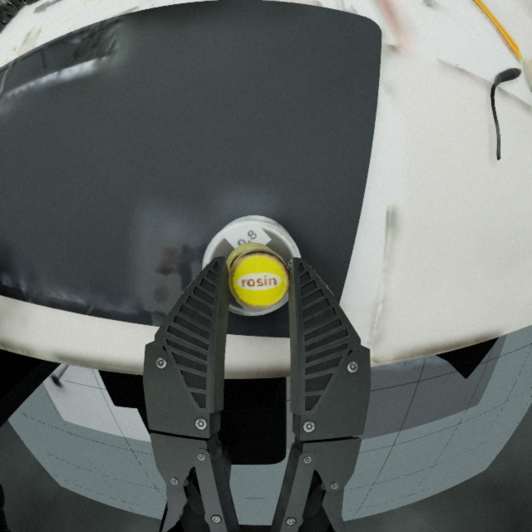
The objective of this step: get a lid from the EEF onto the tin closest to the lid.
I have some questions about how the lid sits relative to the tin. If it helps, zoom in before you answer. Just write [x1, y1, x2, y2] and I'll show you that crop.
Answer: [190, 210, 310, 330]
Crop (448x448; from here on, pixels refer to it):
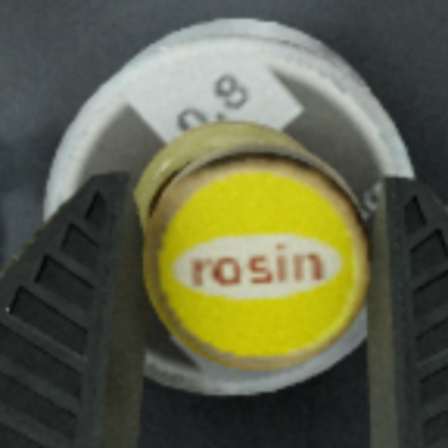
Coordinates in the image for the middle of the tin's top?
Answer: (229, 238)
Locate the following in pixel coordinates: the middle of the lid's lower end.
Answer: (258, 249)
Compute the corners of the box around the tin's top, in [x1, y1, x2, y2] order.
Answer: [133, 143, 326, 328]
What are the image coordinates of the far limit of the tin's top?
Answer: (222, 328)
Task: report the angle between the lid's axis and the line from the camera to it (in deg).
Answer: 18
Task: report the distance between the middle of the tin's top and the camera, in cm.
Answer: 13.5 cm
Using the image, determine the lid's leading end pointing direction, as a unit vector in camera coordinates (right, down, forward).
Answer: [0.00, -0.26, 0.96]
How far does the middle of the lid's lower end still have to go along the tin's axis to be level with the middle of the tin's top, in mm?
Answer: 3.2 mm
